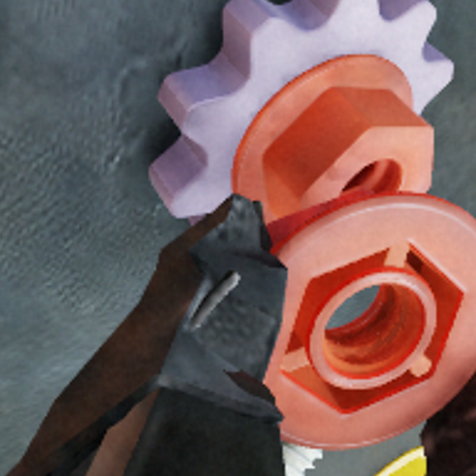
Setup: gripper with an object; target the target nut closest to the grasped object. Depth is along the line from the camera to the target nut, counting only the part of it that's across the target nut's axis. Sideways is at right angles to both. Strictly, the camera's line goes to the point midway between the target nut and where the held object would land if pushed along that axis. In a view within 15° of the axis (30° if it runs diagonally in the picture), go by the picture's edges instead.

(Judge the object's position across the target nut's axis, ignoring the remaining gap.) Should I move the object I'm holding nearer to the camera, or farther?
I should move it farther.
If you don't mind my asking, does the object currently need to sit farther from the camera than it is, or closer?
farther
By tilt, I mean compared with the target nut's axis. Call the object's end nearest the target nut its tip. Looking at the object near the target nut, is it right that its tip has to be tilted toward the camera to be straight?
Yes
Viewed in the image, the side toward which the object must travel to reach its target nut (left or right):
Right
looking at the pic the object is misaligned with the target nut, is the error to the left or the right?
to the left
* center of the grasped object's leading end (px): (334, 284)
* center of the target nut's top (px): (369, 193)
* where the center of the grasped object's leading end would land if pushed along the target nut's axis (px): (272, 210)
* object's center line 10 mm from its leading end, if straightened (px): (381, 338)
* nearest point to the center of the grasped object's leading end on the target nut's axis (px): (433, 258)
